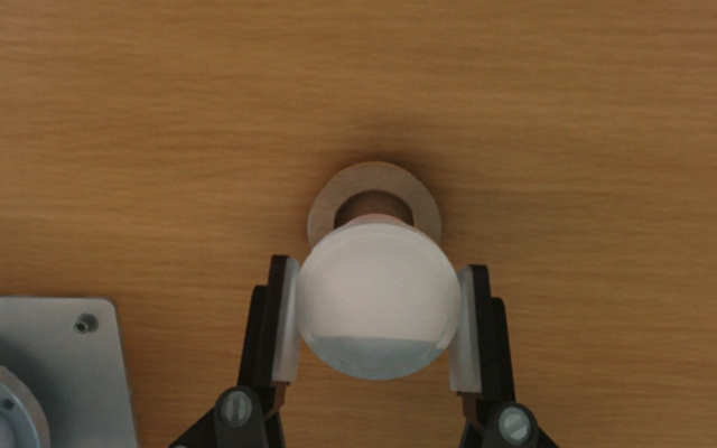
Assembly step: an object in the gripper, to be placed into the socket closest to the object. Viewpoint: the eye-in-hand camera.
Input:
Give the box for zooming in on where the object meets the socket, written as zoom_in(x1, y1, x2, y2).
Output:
zoom_in(290, 140, 470, 320)
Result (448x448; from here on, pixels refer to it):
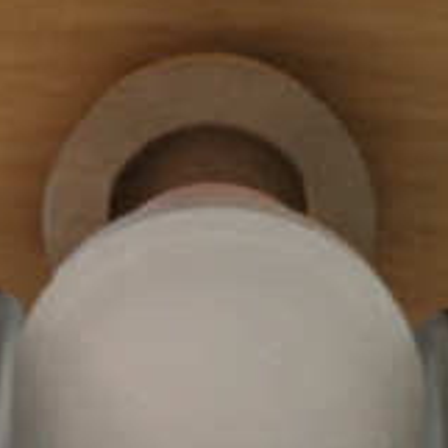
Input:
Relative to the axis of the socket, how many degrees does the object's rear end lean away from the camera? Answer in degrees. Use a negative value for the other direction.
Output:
-1
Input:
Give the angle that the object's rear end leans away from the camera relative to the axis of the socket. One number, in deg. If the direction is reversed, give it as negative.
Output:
-1
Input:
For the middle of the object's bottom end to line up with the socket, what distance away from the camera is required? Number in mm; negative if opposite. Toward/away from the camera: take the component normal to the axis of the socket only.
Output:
-4
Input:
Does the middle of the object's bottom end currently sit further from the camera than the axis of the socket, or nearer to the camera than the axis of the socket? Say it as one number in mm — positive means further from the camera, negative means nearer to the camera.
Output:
+4
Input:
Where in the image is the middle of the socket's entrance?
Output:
(208, 229)
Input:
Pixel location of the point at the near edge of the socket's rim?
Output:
(203, 122)
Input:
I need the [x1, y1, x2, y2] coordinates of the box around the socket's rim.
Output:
[102, 123, 315, 329]
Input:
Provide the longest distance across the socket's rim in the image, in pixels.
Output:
215
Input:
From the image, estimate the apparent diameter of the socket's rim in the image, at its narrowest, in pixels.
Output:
206
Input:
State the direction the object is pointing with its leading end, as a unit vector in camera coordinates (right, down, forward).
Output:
[0.04, -0.21, 0.98]
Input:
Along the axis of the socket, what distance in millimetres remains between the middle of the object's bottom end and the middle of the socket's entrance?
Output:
Can't tell exactly when looking along the axis: about 19 to 40 mm. A look from the side would settle it.
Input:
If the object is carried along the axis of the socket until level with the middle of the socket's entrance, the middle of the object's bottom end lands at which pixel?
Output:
(210, 248)
